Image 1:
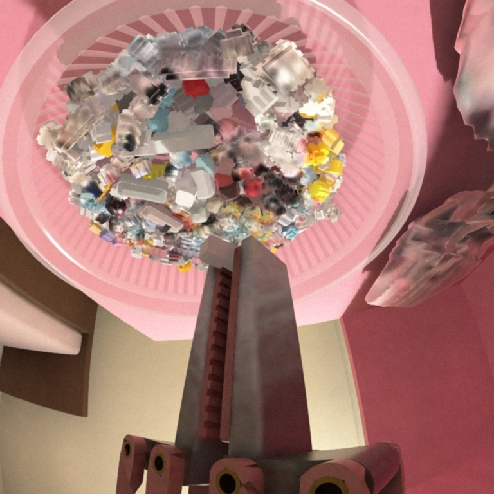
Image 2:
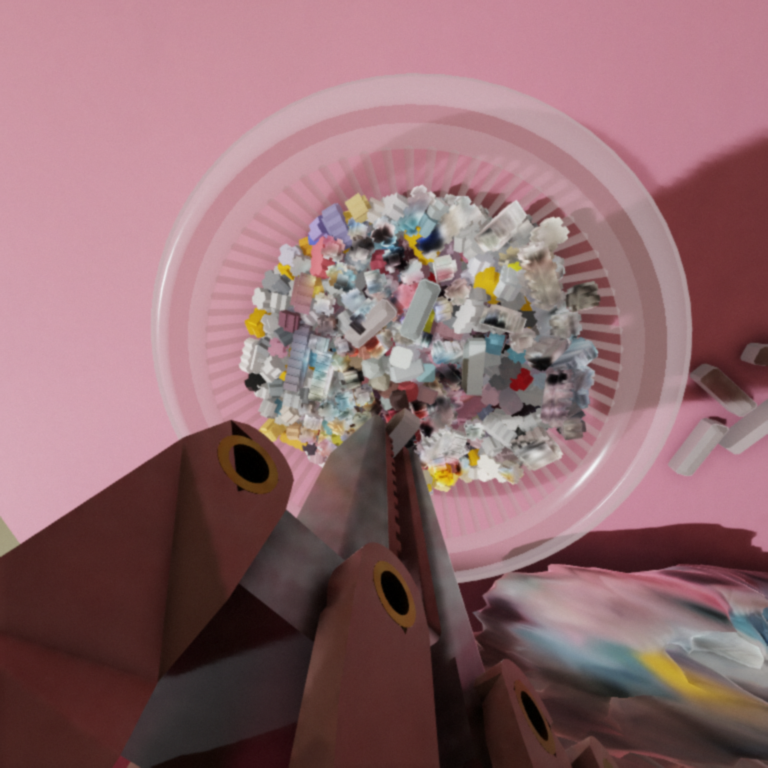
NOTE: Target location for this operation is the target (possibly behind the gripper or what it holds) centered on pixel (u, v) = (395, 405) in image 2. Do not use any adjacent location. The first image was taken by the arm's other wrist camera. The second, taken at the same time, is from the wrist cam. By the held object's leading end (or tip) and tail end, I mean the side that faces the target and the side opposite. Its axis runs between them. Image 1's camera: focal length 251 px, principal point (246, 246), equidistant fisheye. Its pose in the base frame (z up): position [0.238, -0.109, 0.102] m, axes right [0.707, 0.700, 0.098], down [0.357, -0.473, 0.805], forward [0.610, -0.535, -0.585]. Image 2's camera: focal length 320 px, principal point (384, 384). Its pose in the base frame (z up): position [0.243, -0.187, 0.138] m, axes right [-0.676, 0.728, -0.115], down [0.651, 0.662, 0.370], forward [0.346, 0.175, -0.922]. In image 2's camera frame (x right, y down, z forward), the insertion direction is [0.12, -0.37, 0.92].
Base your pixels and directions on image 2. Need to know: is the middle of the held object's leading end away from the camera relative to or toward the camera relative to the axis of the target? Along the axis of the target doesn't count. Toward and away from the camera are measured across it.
Away
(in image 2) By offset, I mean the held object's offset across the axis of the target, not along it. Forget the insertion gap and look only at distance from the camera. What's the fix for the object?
Move it toward the camera.
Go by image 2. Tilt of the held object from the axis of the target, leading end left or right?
Left
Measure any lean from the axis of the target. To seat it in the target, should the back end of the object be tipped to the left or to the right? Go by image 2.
left
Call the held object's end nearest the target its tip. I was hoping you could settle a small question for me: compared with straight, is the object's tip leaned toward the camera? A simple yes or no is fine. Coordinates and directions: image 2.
No
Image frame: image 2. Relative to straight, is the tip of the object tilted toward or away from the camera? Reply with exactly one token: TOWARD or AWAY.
AWAY
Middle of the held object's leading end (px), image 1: (229, 250)
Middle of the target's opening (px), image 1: (205, 239)
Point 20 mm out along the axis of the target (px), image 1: (206, 292)
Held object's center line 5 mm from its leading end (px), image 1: (229, 262)
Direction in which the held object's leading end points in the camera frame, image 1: [-0.03, -0.78, 0.63]
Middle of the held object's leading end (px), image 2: (390, 434)
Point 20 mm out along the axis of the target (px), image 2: (389, 439)
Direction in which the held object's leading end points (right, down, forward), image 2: [0.07, -0.31, 0.95]
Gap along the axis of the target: 4.3 mm
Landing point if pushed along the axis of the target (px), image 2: (392, 427)
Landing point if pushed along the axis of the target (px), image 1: (229, 240)
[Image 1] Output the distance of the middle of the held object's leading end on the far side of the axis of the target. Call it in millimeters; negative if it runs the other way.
+0.8
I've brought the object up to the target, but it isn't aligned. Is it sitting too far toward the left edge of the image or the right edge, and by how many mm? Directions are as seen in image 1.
The right edge, 8.0 mm
